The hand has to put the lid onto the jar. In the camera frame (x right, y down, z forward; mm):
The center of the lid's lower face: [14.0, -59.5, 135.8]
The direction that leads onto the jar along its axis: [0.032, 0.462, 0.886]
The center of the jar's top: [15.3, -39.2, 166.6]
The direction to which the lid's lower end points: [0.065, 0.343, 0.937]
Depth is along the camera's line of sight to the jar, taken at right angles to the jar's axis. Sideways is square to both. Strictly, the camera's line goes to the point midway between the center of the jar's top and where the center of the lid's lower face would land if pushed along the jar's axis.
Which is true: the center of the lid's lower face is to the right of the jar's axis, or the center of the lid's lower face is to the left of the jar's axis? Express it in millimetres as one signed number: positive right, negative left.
-0.5
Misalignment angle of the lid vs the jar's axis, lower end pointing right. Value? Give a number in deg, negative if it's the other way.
1
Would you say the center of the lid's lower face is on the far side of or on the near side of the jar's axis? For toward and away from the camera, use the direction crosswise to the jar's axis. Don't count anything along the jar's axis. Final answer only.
Far side
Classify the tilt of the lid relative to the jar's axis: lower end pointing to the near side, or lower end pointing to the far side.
Far side
